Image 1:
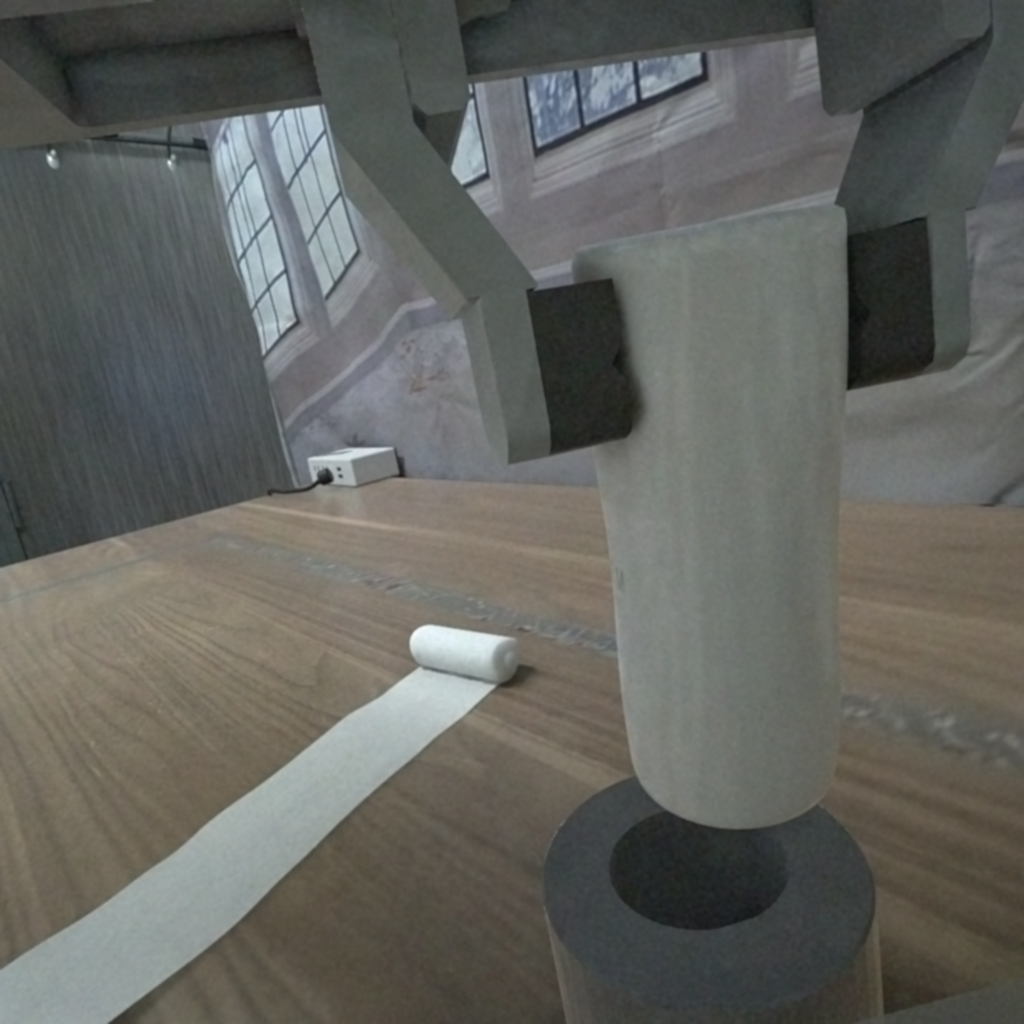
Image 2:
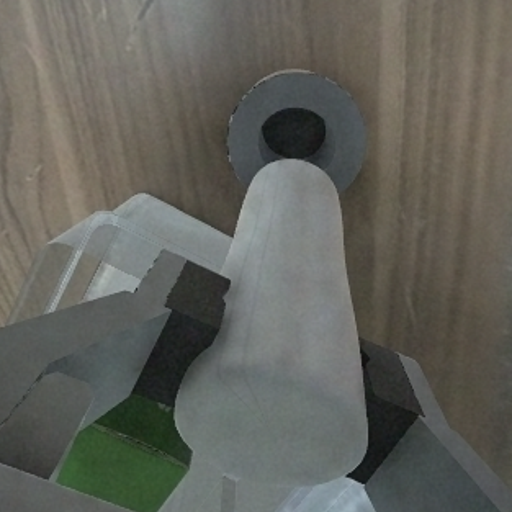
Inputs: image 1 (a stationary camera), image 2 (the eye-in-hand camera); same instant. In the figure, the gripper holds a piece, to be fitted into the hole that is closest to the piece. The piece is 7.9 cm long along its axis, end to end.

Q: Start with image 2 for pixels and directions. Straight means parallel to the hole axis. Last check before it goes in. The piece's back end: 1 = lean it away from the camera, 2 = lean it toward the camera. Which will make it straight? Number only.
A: 2

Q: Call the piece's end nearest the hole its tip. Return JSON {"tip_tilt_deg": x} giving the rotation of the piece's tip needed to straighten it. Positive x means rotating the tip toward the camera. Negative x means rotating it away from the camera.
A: {"tip_tilt_deg": -6}

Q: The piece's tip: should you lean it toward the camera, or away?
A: away

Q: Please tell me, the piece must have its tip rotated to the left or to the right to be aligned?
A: To the left.

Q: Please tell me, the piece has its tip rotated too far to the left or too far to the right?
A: Too far to the right.

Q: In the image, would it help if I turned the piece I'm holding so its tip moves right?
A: No

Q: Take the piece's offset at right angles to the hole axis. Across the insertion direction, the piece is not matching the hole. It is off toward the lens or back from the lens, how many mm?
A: Back from the lens, 11.8 mm.

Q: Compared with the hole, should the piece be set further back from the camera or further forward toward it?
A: Further forward

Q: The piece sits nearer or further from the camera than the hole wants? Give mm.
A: Further, 11.8 mm.

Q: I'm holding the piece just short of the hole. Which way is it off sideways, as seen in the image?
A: Left.

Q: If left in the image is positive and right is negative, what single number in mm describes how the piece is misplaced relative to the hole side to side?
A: +3.9 mm
